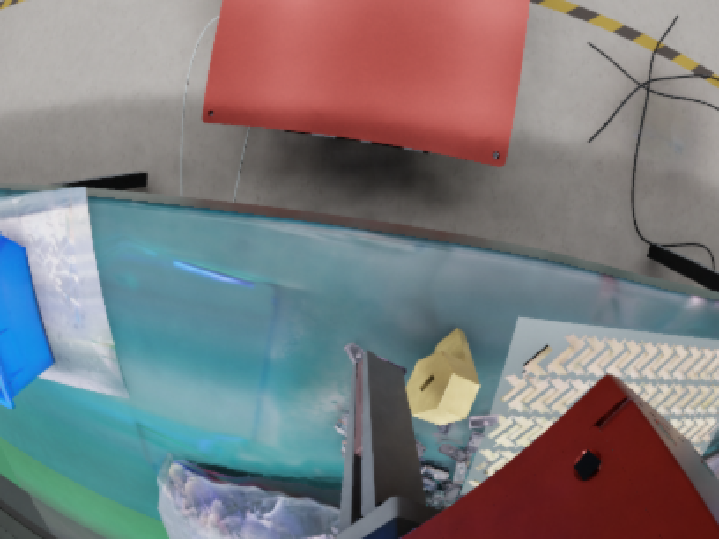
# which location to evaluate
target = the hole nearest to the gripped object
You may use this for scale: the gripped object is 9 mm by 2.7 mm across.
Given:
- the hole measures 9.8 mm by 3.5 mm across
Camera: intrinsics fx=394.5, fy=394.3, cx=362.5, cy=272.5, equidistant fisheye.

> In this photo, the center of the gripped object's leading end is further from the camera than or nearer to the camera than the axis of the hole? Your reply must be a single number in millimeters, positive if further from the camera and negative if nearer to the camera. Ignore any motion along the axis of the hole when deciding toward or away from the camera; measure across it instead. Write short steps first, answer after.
Leading end at (401, 377), hole at (427, 383)
Gap along the axis ≈ 14.3 mm
Pushed straight in, it lands at (423, 386)
Its miss has a component of 2.3 px further from the camera
Scale that way ≈ 1.24 px/mm
Offset = 2.3 / 1.24 = 1.9 mm
So: 1.9
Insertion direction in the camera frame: [0.81, 0.45, 0.38]
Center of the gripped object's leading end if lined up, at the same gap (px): (404, 373)
